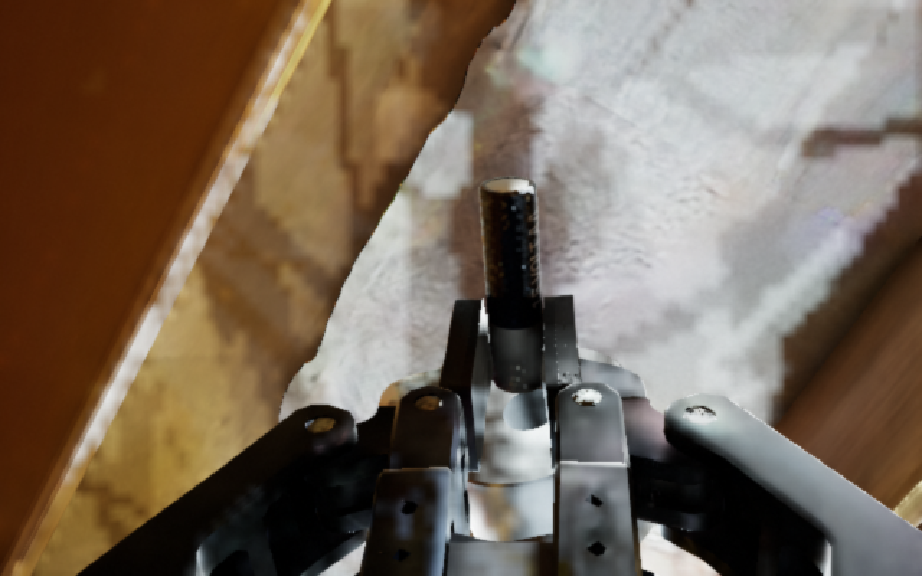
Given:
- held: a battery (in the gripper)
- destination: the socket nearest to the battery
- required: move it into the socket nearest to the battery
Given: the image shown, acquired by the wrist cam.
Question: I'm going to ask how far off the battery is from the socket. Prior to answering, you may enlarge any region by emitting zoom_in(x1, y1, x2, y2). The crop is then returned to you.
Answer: zoom_in(310, 170, 660, 520)
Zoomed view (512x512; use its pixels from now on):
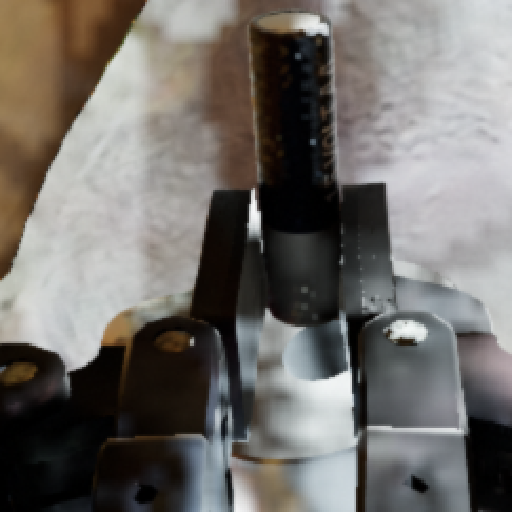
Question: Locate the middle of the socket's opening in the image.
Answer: [323, 349]
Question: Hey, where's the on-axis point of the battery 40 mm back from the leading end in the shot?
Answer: [291, 80]
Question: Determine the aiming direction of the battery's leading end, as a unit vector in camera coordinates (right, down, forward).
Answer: [0.08, 0.92, 0.39]
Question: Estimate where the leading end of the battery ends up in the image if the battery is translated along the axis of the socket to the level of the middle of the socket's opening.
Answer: [320, 350]
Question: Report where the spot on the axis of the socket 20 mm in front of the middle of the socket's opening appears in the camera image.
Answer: [286, 252]
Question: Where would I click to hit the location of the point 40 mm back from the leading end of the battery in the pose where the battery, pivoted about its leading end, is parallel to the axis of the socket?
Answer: [225, 102]
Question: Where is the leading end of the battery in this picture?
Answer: [306, 313]
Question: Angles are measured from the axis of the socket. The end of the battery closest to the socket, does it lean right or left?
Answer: It leans left.
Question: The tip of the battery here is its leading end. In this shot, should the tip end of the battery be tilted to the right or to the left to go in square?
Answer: It should be tilted to the right.
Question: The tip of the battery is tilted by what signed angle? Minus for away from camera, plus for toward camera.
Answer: +3°
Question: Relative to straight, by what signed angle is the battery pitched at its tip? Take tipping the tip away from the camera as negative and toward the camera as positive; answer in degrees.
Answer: +3°
